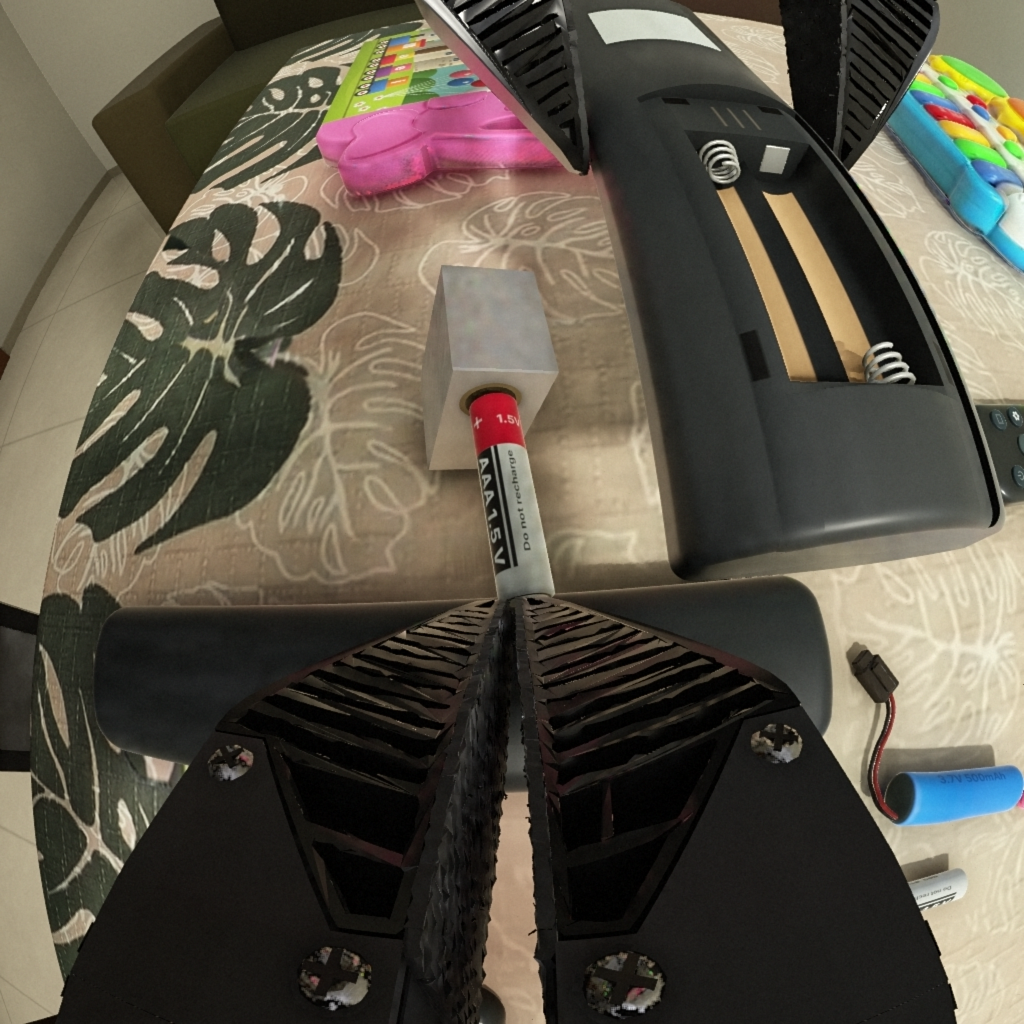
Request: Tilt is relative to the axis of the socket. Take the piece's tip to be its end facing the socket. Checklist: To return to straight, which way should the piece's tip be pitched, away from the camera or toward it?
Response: The tip should be pitched 4° toward the camera.
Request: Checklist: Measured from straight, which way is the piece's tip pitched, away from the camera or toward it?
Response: The tip is pitched 4° away from the camera.
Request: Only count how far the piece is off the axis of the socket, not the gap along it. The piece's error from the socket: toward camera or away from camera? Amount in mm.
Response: Toward camera, 2.5 mm.
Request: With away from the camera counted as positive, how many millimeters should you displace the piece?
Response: 2.5 mm
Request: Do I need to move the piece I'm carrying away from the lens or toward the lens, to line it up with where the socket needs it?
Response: I need to move it away from the lens.
